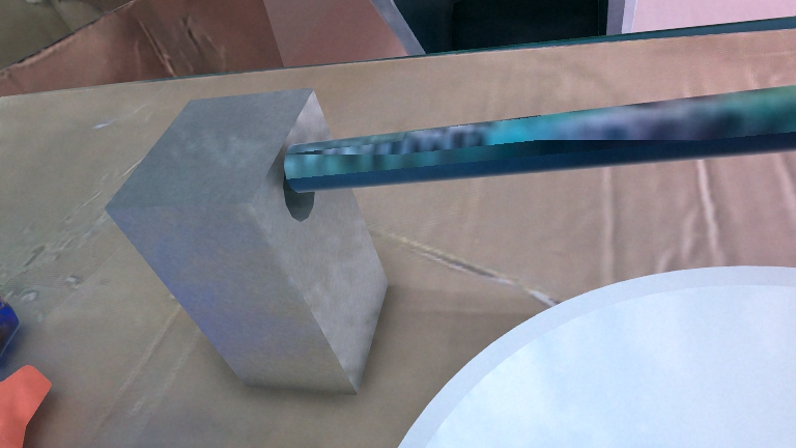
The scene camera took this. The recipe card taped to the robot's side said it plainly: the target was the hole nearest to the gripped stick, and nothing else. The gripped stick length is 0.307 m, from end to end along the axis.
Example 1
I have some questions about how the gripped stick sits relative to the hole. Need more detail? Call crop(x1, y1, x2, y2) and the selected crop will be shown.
crop(180, 0, 470, 290)
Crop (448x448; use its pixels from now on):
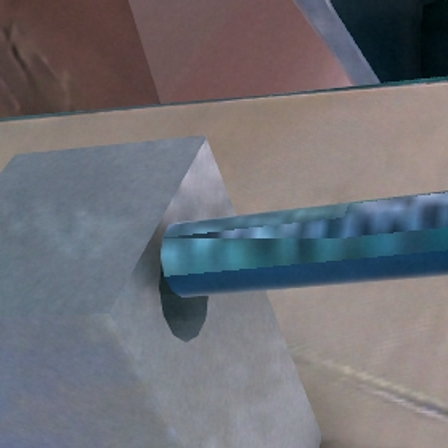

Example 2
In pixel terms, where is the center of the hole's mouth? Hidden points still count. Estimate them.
(185, 290)

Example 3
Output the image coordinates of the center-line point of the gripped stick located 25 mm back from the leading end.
(352, 242)

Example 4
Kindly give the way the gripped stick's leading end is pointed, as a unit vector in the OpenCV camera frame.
[-0.94, 0.06, 0.33]

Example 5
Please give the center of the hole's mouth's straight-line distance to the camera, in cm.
13.3 cm

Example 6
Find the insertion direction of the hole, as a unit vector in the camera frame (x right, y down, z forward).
[-0.95, 0.02, 0.31]

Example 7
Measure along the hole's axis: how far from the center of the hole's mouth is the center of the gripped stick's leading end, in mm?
3.0 mm

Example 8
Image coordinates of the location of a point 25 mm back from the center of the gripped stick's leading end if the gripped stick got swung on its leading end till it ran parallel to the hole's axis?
(353, 250)

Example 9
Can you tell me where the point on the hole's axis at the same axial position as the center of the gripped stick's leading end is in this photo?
(203, 289)

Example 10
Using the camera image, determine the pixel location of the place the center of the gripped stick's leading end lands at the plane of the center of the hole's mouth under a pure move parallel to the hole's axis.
(160, 261)

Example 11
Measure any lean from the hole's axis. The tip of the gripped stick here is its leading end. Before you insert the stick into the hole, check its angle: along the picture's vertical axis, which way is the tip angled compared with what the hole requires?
Down

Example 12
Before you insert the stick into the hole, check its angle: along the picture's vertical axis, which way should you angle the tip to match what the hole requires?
Up

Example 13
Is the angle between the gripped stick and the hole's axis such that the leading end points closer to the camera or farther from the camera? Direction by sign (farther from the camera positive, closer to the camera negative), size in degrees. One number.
1

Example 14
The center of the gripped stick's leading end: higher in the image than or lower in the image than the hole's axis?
higher

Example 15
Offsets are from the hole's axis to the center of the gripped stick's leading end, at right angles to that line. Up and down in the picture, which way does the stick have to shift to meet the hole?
Down

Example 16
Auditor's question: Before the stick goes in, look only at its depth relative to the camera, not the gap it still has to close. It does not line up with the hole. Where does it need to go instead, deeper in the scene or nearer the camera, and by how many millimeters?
Deeper in the scene, 6.7 mm

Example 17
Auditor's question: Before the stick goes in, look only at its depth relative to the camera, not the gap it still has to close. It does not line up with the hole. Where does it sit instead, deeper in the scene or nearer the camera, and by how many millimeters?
Nearer the camera, 6.7 mm
